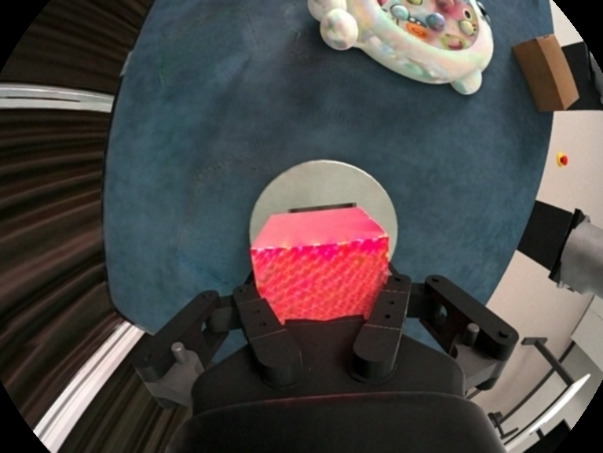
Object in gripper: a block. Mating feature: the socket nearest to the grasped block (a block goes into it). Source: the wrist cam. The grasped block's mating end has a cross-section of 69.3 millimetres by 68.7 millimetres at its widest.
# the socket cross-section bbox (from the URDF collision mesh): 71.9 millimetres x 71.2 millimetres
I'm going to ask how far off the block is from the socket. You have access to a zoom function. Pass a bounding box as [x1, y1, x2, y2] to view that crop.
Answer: [210, 110, 460, 360]
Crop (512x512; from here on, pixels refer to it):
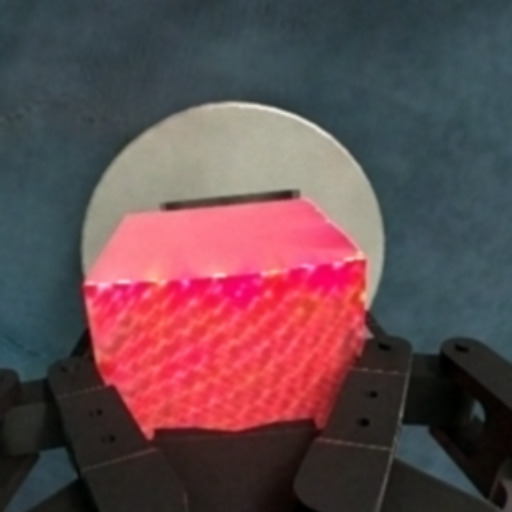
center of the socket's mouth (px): [235, 263]
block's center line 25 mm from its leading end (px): [225, 321]
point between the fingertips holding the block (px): [227, 331]
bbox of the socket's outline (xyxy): [157, 188, 304, 331]
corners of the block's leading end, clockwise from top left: [124, 214], [308, 198], [310, 362], [148, 374]
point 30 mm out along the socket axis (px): [238, 287]
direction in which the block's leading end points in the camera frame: [0.04, -0.27, 0.96]
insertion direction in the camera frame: [0.04, -0.30, 0.95]
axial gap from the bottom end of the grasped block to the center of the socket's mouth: 61 mm
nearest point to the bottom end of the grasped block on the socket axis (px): [243, 318]
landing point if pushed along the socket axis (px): [219, 243]

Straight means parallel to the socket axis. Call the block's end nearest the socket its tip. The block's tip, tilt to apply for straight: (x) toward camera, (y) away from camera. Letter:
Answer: x

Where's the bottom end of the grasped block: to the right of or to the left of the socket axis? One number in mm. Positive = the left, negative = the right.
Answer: 7

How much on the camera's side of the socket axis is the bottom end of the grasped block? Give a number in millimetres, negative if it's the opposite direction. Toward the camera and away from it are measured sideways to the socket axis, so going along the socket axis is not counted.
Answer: 12

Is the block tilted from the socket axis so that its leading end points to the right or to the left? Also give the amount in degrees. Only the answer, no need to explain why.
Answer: 0°
